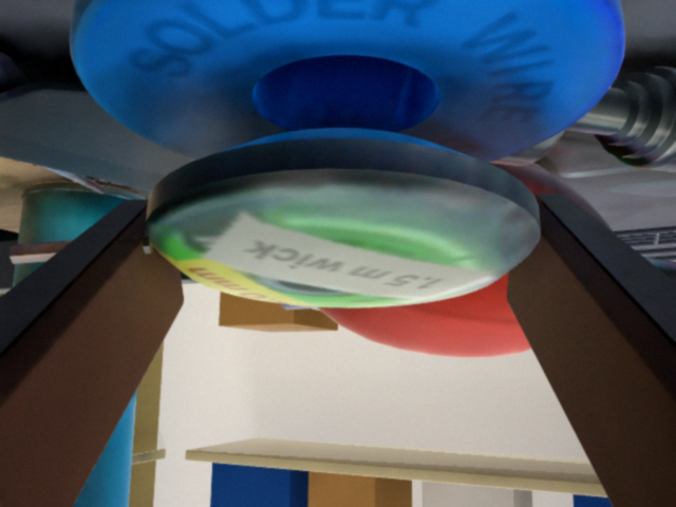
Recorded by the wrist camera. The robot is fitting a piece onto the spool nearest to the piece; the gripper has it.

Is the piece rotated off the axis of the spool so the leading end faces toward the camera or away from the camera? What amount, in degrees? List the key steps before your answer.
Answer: If it were straight, the piece would be seen about 73° from end-on
It's seen about 67° from end-on
Its tail end leans 73 - 67 = 6° toward the camera, so its leading end points away from the camera
Answer: 6° away

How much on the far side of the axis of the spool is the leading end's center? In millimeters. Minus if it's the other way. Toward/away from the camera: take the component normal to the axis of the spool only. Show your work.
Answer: Leading end at (342, 192), spool at (345, 103)
Gap along the axis ≈ 6.3 mm
Pushed straight on, it lands at (343, 147)
Its miss has a component of 43.4 px away from the camera
Scale that way ≈ 3.27 px/mm
Offset = 43.4 / 3.27 = 13.3 mm
Answer: +13.3

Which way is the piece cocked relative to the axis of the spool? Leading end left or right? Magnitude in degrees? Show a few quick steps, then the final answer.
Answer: Leading end at (342, 192)
10 mm back along its center line: (341, 265)
If it were straight, that would be at (342, 267)
The difference has a component of 0.6 px left
At about 7.85 px/mm, that's 0.6 / 7.85 = 0.1 mm
Its tail end leans asin(0.1 / 10) = 1° that way, so its leading end points right
Answer: 1° right

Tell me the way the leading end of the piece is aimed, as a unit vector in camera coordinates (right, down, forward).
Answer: [0.02, -0.95, 0.30]
